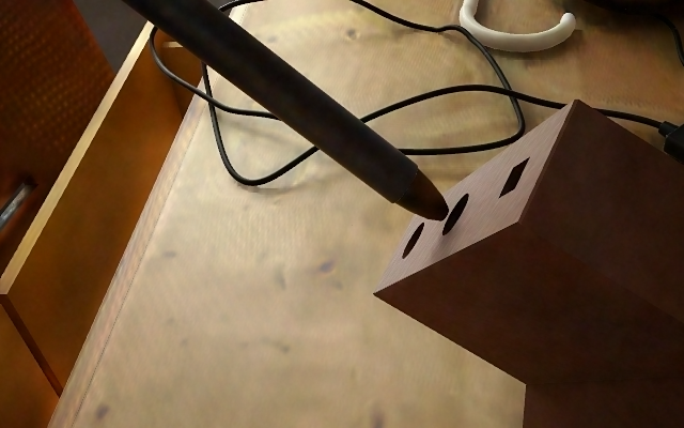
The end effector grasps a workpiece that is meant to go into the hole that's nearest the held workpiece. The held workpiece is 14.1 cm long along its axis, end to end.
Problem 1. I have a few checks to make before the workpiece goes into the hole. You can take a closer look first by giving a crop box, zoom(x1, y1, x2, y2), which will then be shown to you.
zoom(280, 120, 490, 330)
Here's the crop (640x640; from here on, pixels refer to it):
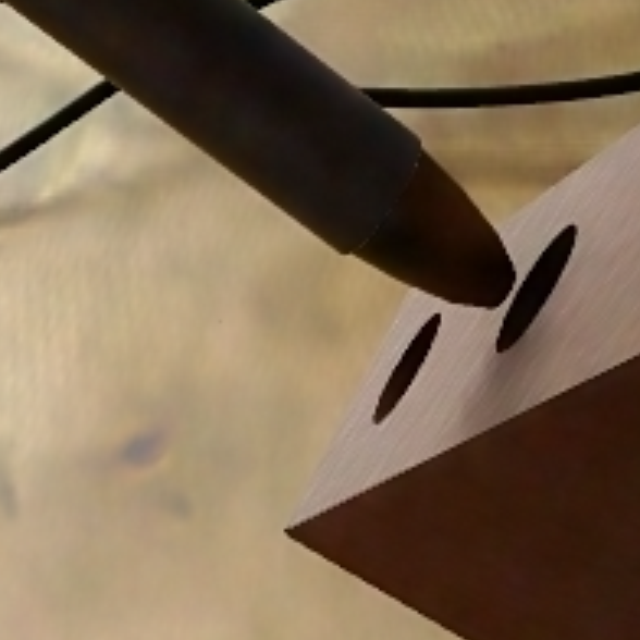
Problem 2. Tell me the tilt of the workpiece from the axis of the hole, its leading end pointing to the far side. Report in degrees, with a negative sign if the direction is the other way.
13
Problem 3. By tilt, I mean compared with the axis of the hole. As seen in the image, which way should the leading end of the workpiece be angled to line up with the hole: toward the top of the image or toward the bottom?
top
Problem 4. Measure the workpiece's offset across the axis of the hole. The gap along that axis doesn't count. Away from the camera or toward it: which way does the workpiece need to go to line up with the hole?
toward
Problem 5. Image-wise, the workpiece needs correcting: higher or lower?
Higher
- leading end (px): (505, 293)
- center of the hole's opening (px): (536, 288)
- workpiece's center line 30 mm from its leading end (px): (188, 49)
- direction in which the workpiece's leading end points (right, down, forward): [0.77, 0.56, 0.31]
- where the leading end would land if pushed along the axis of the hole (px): (517, 300)
